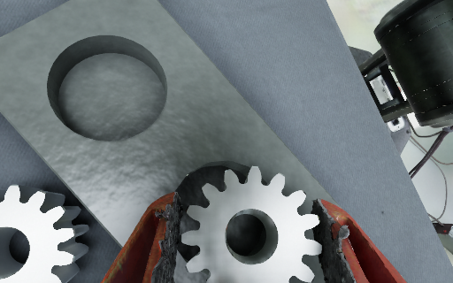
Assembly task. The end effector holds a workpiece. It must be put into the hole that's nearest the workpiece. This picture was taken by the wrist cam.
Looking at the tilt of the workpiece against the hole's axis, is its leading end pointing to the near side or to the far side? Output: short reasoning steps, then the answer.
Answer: Leading end at (246, 234)
20 mm back along its center line: (250, 235)
If it were straight, that would be at (265, 239)
The difference has a component of 15.2 px to the near side
At about 3.02 px/mm, that's 15.2 / 3.02 = 5.0 mm
Its back end leans asin(5.0 / 20) = 14° that way, so its leading end points to the far side
So: Far side
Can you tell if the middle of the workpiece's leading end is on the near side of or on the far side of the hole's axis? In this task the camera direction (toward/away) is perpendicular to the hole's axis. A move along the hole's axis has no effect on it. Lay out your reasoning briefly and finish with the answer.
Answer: Leading end at (246, 234), hole at (225, 216)
Gap along the axis ≈ 7.2 mm
Pushed straight in, it lands at (240, 233)
Its miss has a component of 17.4 px to the far side
Scale that way ≈ 2.41 px/mm
Offset = 17.4 / 2.41 = 7.2 mm
So: Far side
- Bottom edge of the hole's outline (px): (215, 276)
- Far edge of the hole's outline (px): (277, 226)
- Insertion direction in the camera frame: [-0.25, 0.21, 0.94]
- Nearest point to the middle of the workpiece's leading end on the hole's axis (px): (230, 216)
